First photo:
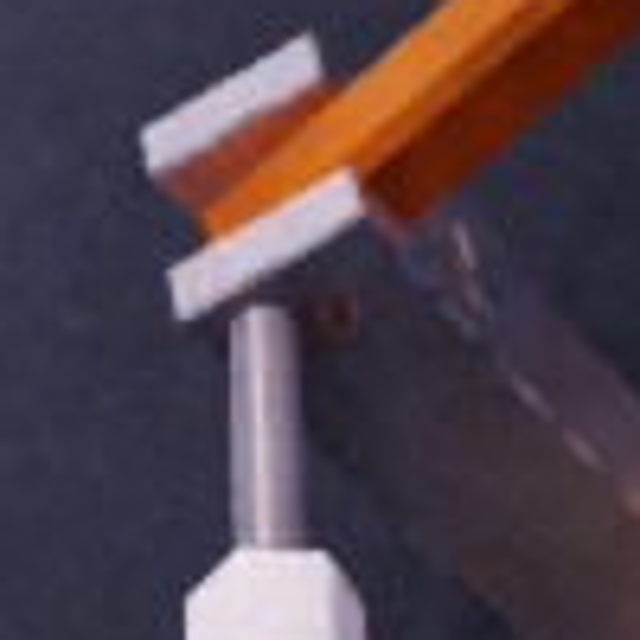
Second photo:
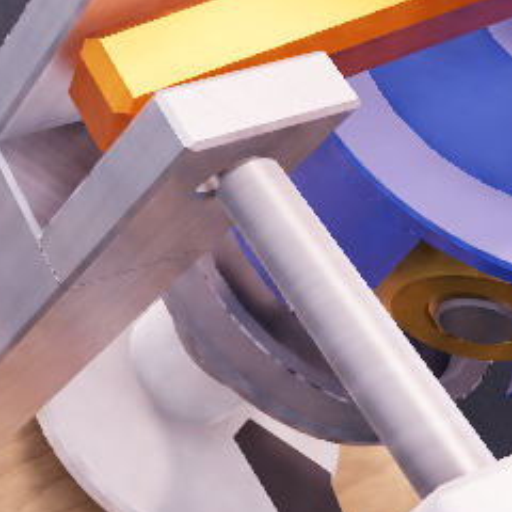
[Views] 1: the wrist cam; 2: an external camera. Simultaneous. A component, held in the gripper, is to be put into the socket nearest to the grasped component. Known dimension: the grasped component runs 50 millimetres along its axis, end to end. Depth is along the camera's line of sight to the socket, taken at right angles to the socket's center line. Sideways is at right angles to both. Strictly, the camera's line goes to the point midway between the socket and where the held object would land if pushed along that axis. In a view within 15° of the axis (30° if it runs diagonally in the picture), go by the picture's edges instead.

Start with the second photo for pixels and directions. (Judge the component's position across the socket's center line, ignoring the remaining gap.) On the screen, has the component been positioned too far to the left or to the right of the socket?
It has been positioned too far to the right.
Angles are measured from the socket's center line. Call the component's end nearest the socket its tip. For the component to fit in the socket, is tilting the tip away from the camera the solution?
No
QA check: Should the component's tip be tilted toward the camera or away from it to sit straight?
The tip should be tilted 11° toward the camera.
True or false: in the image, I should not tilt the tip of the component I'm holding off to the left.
True
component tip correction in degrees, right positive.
3
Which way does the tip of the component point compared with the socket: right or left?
Left
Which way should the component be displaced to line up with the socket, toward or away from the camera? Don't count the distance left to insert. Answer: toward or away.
away
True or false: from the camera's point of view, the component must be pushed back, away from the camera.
True
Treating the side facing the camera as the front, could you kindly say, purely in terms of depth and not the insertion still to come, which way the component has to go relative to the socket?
Toward the back
